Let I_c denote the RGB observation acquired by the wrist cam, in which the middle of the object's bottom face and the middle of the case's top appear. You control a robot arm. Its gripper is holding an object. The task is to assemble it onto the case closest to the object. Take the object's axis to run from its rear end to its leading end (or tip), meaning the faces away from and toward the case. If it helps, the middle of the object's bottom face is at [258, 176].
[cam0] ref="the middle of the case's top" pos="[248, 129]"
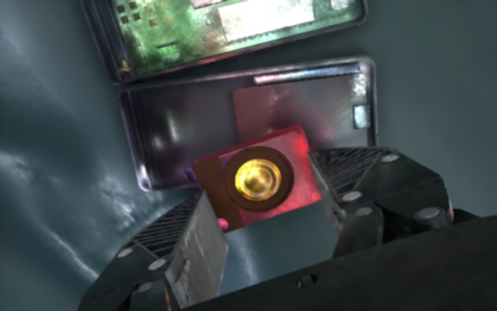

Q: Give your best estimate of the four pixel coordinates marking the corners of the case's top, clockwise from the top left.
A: [114, 88], [375, 54], [379, 169], [139, 193]
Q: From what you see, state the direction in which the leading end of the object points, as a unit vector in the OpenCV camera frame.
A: [-0.02, -0.30, 0.95]
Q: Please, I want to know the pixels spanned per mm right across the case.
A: 2.2
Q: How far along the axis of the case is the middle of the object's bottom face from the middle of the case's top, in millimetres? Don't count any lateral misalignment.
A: 16.2 mm
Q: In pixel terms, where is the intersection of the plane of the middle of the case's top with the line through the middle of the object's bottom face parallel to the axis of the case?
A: [260, 163]
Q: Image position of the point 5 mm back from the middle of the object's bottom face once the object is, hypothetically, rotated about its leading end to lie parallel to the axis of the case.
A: [257, 181]
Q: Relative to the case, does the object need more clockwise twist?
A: Yes.
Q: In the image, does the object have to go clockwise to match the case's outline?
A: Yes.
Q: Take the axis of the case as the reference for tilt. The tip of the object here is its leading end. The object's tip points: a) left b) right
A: a
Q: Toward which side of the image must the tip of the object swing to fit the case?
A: Right
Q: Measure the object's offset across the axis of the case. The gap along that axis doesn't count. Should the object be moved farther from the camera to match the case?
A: No
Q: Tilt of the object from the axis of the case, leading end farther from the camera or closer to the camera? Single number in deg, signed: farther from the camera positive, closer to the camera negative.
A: 2.9
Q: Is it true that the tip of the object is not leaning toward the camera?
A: Yes
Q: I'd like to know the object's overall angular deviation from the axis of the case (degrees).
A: 5.2°
